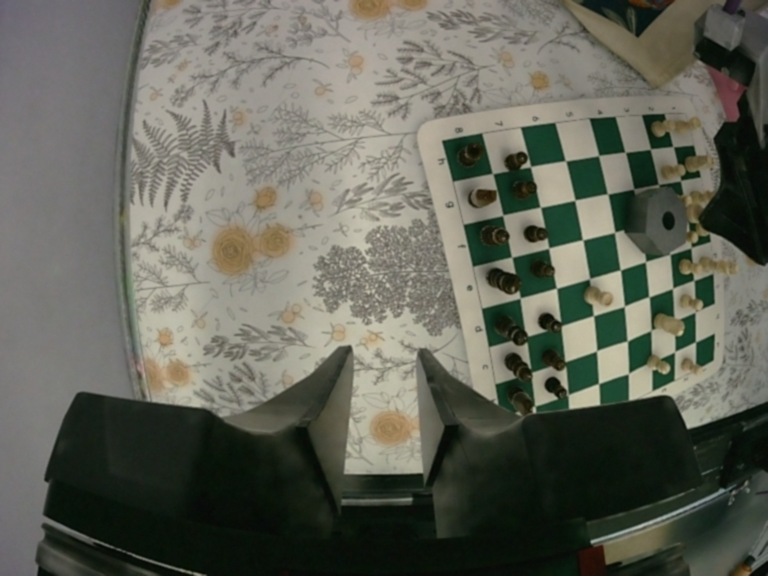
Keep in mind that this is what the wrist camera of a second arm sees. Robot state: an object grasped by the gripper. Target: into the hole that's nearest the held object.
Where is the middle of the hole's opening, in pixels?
x=668, y=220
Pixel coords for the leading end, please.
x=692, y=213
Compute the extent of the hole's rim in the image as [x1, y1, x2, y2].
[662, 211, 674, 230]
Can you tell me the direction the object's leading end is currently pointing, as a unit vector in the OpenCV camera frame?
[0.01, -0.16, 0.99]
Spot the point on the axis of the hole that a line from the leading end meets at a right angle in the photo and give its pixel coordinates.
x=689, y=220
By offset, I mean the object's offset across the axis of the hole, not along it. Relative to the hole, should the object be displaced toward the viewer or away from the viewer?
Toward the viewer
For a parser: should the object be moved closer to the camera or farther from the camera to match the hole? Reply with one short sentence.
It should be moved closer to the camera.
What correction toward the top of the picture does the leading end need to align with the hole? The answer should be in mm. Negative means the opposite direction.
-6.7
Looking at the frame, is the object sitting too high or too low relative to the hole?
Too high
